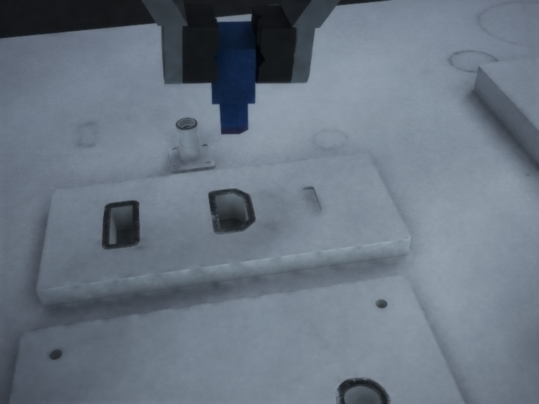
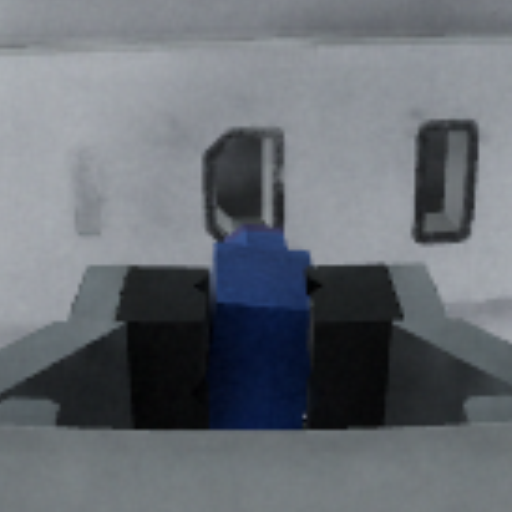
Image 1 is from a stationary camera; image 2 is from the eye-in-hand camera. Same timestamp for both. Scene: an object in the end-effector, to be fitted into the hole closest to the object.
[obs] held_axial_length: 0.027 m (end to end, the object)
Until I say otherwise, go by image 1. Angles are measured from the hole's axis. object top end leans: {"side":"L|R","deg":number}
{"side":"R","deg":2}
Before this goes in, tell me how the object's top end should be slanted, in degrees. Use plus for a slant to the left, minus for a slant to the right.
+2°
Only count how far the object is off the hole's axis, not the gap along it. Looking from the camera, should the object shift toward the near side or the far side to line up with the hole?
Near side
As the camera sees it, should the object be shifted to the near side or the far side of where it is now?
the near side
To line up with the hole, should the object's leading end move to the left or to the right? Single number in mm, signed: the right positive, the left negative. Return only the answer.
-3
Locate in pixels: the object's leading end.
[235, 120]
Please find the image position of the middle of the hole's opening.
[231, 209]
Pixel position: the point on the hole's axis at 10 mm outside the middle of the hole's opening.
[229, 186]
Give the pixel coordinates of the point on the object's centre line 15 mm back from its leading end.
[232, 75]
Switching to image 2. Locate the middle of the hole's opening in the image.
[244, 190]
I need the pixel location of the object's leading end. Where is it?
[245, 281]
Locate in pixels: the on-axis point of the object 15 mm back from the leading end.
[255, 333]
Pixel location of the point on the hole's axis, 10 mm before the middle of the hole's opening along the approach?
[251, 210]
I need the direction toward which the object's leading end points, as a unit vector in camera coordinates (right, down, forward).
[-0.06, -0.29, 0.96]
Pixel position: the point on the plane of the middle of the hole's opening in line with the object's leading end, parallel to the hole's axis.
[224, 203]
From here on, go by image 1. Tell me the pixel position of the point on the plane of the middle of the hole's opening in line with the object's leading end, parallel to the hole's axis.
[241, 204]
